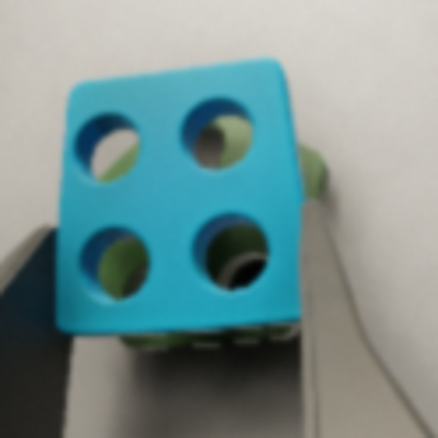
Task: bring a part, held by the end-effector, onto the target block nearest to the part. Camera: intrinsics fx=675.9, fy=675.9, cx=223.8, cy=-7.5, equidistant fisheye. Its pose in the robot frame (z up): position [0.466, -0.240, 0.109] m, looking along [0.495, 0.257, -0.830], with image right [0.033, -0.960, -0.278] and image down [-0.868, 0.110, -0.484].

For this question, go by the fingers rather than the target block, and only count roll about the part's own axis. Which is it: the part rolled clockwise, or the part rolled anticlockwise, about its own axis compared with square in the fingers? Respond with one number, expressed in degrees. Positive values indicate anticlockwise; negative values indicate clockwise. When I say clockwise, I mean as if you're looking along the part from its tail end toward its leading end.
0

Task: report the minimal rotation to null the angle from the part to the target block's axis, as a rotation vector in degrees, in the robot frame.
[-4, 0, 0]

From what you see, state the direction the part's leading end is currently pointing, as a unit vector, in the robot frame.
[0.01, 0.07, -1.00]

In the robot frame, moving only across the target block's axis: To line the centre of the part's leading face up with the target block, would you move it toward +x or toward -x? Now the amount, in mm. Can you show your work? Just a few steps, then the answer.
Move to the right ≈ -1.6 mm, along [0.03, -1.00, 0.00]
Move toward the bottom of the picture ≈ 1.7 mm, along [-1.00, -0.03, 0.00]
x: -1.6 × 0.03 + 1.7 × -1.0 = -1.7 mm
Answer: -x, 1.7 mm

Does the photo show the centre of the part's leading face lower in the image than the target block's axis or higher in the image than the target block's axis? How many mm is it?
Higher, 1.7 mm

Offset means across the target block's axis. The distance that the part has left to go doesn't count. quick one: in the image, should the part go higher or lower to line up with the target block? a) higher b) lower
b

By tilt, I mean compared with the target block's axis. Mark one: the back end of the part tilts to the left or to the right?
right

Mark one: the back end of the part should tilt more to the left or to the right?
left

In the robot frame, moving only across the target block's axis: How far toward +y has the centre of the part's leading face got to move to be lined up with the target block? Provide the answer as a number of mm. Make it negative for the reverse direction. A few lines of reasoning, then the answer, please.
Move to the right ≈ -1.6 mm, along [0.03, -1.00, 0.00]
Move toward the bottom of the picture ≈ 1.7 mm, along [-1.00, -0.03, 0.00]
y: -1.6 × -1.0 + 1.7 × -0.03 = 1.5 mm
Answer: 1.5
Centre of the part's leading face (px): [185, 204]
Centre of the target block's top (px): [196, 225]
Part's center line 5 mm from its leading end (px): [177, 198]
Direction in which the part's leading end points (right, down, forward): [0.21, 0.48, 0.85]
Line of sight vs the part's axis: 19°
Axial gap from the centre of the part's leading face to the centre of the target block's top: 11.1 mm
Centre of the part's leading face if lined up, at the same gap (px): [176, 214]
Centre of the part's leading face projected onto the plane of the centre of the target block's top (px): [204, 216]
